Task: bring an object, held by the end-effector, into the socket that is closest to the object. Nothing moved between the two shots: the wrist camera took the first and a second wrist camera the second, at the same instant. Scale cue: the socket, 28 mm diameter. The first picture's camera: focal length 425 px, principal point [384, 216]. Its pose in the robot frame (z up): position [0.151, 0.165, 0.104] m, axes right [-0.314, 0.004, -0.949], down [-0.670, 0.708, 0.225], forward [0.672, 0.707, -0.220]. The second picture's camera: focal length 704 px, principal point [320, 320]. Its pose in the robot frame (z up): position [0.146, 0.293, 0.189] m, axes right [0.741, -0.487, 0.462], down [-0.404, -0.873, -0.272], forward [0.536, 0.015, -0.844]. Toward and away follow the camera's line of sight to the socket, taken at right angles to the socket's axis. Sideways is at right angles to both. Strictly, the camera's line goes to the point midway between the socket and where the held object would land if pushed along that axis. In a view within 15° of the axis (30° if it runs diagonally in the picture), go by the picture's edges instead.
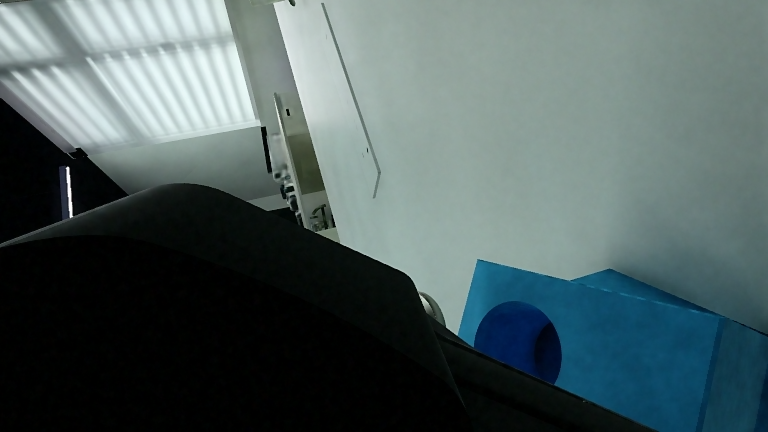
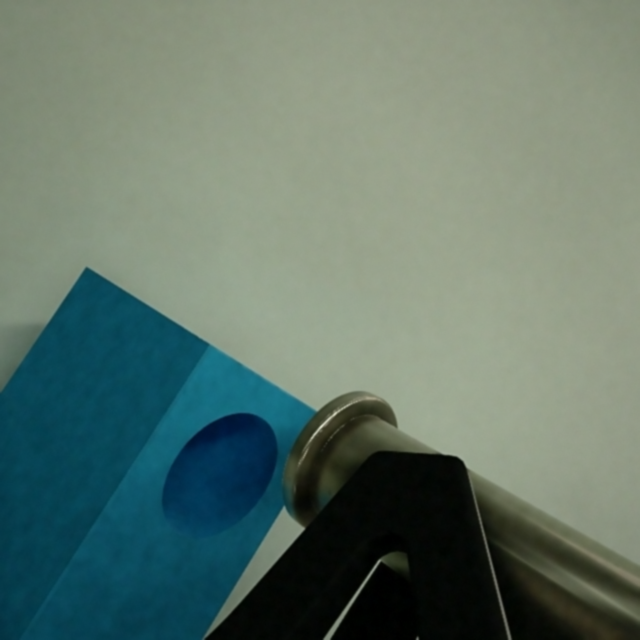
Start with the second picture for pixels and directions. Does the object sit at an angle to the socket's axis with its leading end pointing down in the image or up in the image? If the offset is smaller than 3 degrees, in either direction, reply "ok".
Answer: ok

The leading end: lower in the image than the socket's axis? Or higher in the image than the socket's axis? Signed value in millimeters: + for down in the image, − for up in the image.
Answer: -15.4

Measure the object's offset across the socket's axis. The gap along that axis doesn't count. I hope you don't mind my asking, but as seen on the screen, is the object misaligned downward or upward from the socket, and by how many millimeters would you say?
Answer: Upward, 15.4 mm

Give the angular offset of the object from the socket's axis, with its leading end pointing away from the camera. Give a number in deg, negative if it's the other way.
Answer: 0
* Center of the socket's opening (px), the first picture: [513, 350]
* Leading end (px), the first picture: [412, 338]
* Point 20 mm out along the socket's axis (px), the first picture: [470, 345]
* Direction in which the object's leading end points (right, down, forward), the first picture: [0.75, 0.27, 0.60]
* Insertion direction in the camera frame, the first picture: [0.75, 0.26, 0.61]
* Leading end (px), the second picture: [336, 457]
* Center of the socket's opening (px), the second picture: [223, 476]
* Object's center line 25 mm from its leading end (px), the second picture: [448, 530]
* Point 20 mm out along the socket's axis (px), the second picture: [285, 528]
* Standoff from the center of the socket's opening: 24.3 mm
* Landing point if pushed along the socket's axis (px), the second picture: [254, 401]
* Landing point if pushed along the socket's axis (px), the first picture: [467, 345]
